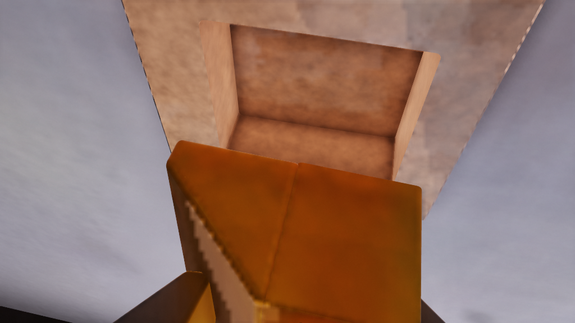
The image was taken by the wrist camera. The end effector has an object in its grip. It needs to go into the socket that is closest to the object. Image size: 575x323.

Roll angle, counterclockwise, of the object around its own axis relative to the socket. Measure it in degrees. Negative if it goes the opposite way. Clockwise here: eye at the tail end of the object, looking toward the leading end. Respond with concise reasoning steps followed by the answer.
Across its leading end, its midline runs from (188, 208) to (391, 252)
Matched to the socket, that would run from (189, 210) to (392, 250)
So it's rolled about 2° clockwise
Final answer: -2

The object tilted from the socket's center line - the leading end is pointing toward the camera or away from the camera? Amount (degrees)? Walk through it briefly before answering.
If it were straight, the object would be seen about 63° from end-on
It's seen about 57° from end-on
Its tail end leans 63 - 57 = 6° toward the camera, so its leading end points away from the camera
Final answer: away, 6 degrees

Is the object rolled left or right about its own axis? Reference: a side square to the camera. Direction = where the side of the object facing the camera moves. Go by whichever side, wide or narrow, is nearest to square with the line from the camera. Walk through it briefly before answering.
Across its leading end, its midline runs from (188, 208) to (391, 252)
Square to the camera, that would run from (188, 205) to (390, 255)
So it's rolled about 3° left
Final answer: left

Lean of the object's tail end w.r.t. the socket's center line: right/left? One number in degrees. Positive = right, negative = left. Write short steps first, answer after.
Leading end at (288, 230)
10 mm back along its center line: (274, 289)
If it were straight, that would be at (274, 292)
The difference has a component of 1.4 px left
At about 7.2 px/mm, that's 1.4 / 7.2 = 0.2 mm
Its tail end leans asin(0.2 / 10) = 1° that way, so its leading end points right
Final answer: -1

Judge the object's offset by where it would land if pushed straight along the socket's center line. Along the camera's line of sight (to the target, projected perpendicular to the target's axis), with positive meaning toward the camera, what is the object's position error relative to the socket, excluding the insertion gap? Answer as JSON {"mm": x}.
{"mm": -1.9}

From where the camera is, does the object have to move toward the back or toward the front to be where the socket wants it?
front

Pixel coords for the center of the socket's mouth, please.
(309, 118)

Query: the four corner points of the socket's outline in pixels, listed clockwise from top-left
(197, 18), (442, 52), (390, 190), (222, 161)

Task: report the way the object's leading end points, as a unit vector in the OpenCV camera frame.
[0.20, -0.72, 0.67]

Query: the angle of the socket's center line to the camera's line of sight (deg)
48 degrees

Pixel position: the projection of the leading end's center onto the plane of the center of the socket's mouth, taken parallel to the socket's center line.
(311, 126)

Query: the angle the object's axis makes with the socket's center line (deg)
7 degrees
